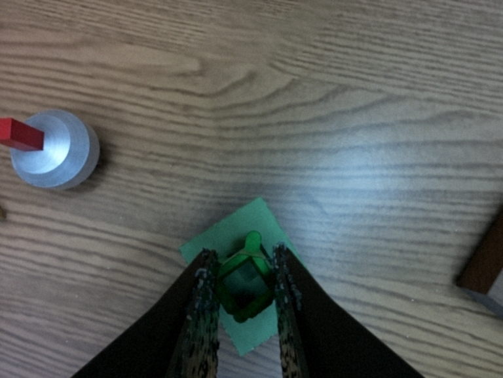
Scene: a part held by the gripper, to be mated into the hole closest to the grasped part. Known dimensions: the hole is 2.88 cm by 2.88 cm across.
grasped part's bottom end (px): [249, 267]
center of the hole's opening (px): [247, 279]
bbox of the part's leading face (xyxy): [211, 229, 287, 308]
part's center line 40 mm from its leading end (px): [245, 282]
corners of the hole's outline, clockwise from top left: [205, 269], [257, 236], [290, 289], [237, 323]
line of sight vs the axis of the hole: 11°
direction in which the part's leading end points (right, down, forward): [0.02, 0.17, 0.98]

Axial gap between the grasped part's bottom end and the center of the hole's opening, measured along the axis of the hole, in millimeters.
Unclear when looking along the axis: roughly 0 to 7 mm. A look from the side would help.
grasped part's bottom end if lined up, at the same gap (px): [247, 279]
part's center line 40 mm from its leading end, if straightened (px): [245, 286]
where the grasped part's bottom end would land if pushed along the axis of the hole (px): [249, 267]

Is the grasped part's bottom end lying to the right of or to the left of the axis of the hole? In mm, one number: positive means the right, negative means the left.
1

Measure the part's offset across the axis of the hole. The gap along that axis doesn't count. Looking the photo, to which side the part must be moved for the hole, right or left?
Left

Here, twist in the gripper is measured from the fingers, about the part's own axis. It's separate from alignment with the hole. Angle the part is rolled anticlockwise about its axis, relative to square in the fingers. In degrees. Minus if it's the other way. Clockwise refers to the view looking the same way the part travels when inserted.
32

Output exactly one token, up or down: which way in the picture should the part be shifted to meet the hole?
down

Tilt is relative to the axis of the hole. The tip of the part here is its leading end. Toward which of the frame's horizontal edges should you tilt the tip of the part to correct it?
Toward the top edge

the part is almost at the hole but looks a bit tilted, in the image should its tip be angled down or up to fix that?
its tip should be angled up.

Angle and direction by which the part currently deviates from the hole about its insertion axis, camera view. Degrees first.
3° counterclockwise
